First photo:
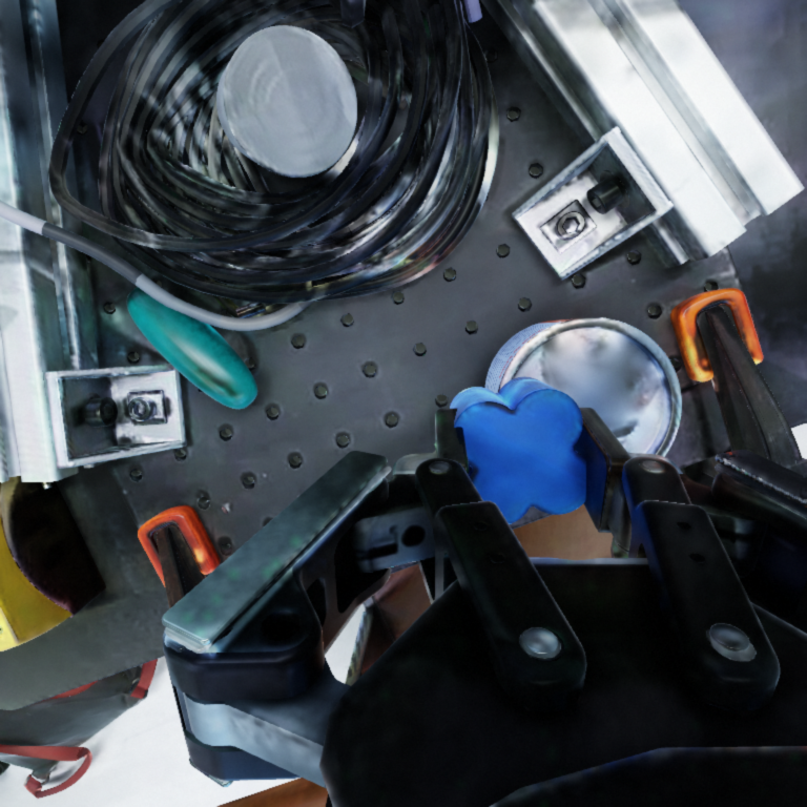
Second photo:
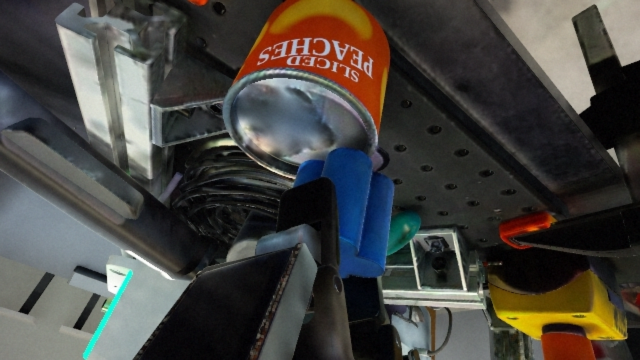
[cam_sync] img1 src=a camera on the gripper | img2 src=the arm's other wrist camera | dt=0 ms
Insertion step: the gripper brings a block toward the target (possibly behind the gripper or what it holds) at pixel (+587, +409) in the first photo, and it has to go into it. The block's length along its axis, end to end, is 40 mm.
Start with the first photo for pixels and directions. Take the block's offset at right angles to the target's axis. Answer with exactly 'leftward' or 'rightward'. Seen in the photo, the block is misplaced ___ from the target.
leftward

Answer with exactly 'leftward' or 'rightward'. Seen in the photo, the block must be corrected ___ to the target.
rightward

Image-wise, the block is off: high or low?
Low

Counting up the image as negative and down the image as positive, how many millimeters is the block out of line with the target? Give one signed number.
+8.3 mm
